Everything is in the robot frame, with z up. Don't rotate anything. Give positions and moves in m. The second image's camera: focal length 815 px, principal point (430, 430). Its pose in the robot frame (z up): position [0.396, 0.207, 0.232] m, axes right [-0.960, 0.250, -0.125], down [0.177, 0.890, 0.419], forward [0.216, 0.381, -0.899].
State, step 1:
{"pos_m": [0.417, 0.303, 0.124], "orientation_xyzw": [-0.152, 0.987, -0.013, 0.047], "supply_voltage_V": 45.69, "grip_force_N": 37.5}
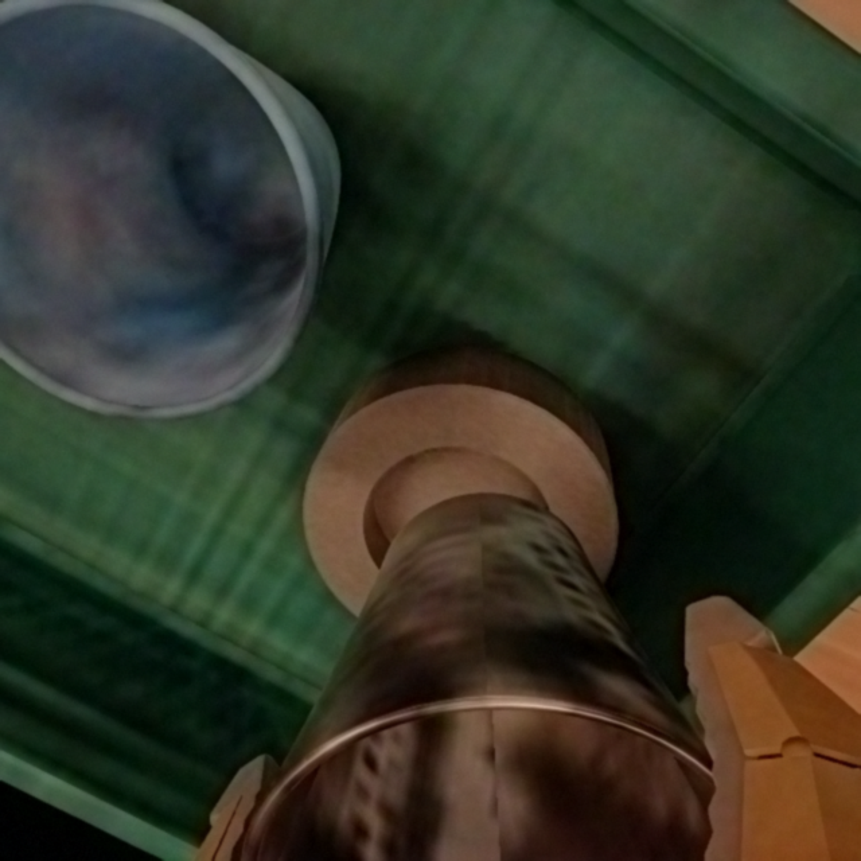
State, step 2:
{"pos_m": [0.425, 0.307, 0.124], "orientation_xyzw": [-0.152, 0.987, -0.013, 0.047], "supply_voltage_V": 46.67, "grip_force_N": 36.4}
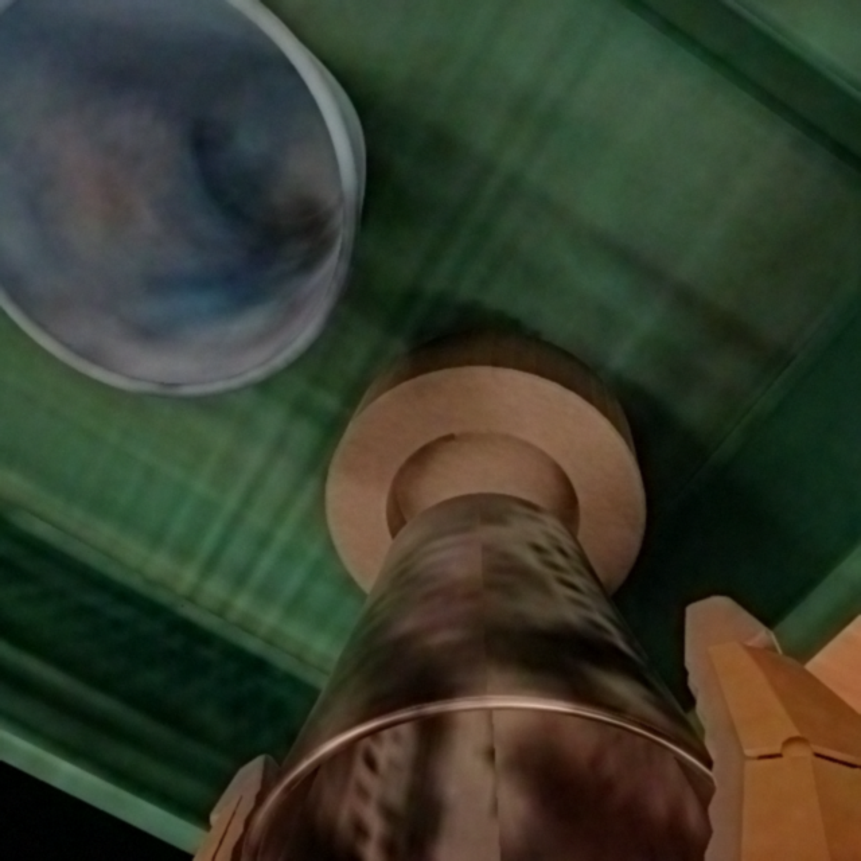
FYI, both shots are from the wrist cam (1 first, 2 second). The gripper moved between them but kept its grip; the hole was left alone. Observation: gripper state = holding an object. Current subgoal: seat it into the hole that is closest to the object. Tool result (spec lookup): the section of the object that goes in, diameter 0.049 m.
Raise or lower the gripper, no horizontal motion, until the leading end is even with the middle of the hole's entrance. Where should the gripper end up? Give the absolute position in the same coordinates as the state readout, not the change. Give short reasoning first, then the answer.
Now at [0.425, 0.307, 0.124]
Move by [0.000, 0.000, -0.046]
x: 0.425 + 0.000 = 0.425
y: 0.307 + 0.000 = 0.307
z: 0.124 - 0.046 = 0.078
Final answer: [0.425, 0.307, 0.078]

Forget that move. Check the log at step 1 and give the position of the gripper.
[0.417, 0.303, 0.124]

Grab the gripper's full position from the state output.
[0.425, 0.307, 0.124]
